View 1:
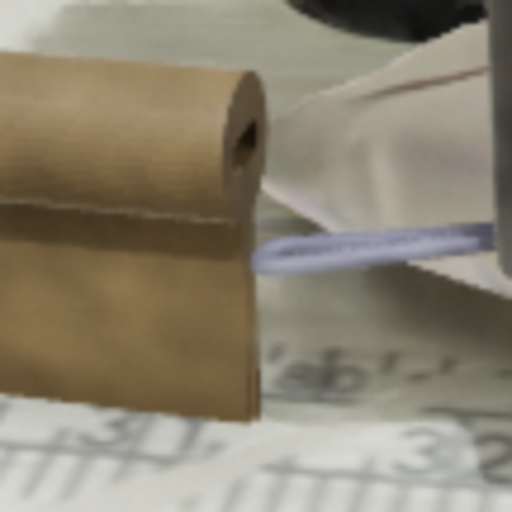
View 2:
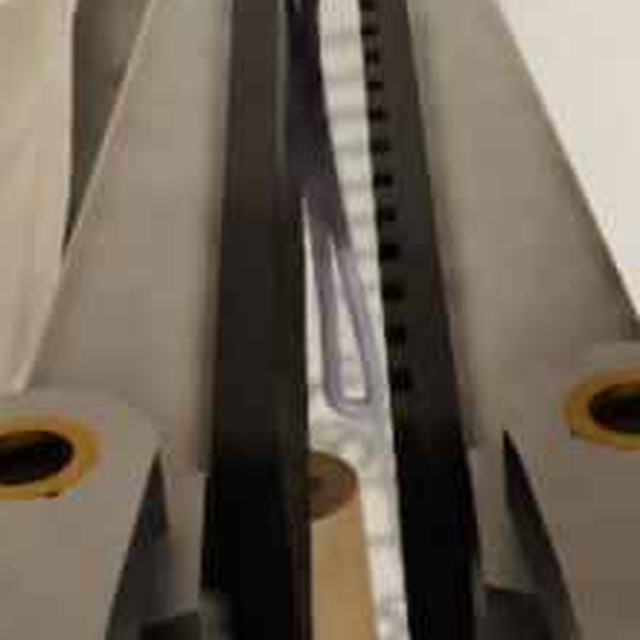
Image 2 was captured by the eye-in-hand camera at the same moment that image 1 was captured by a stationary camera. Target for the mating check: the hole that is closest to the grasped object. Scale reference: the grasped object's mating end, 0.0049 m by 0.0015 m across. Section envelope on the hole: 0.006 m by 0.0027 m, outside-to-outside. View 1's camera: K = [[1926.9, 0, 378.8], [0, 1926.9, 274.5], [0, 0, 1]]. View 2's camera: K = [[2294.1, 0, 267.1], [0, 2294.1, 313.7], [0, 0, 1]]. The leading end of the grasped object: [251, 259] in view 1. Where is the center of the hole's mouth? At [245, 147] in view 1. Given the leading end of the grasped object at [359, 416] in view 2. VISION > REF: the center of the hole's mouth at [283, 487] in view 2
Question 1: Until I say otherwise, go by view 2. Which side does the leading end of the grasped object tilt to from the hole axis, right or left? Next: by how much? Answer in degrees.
1° right

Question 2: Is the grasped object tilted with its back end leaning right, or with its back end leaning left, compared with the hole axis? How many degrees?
1° left
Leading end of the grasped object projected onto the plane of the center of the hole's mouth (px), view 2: [361, 438]
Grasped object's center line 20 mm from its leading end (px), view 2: [331, 209]

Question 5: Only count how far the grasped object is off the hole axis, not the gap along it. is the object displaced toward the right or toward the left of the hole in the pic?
toward the right
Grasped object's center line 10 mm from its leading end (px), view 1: [381, 248]
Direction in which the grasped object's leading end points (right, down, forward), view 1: [-0.95, 0.08, 0.30]
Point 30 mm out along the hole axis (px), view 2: [233, 125]
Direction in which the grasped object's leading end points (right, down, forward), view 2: [0.13, 0.78, 0.61]
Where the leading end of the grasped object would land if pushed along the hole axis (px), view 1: [225, 256]

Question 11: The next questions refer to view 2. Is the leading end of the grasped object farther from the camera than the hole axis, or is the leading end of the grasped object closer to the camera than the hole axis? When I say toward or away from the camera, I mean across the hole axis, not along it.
Farther

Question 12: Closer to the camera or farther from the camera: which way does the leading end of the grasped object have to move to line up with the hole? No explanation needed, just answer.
Closer

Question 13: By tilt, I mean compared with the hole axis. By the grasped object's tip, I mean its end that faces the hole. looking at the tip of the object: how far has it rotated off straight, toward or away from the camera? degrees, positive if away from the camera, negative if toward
+11°

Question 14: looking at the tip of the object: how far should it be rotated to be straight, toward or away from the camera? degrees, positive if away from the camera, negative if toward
-11°

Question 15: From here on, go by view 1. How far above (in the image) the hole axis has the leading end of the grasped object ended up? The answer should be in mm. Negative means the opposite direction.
-8.3

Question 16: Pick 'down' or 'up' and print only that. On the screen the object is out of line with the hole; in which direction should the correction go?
up
